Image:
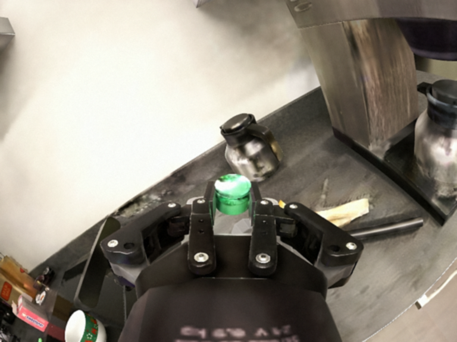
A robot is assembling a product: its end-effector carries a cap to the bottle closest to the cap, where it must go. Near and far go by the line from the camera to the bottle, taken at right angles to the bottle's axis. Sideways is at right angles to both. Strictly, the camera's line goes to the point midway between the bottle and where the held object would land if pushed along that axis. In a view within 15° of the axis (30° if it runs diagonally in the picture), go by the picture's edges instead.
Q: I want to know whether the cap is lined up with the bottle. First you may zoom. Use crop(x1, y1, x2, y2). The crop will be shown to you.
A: crop(180, 170, 280, 270)
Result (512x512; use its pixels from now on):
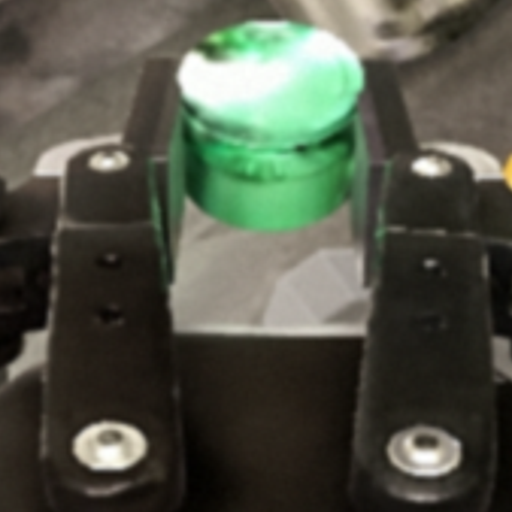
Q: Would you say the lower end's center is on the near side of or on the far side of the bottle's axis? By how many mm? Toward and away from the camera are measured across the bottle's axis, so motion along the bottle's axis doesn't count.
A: 6.1 mm to the far side
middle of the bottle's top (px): (324, 301)
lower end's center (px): (268, 166)
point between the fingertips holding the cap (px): (269, 112)
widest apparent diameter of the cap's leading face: 180 px
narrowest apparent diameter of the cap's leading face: 124 px
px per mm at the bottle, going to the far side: 3.9
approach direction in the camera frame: [0.47, 0.72, 0.51]
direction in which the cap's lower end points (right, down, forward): [0.01, 0.82, 0.57]
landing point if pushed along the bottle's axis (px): (337, 261)
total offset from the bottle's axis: 8.7 mm
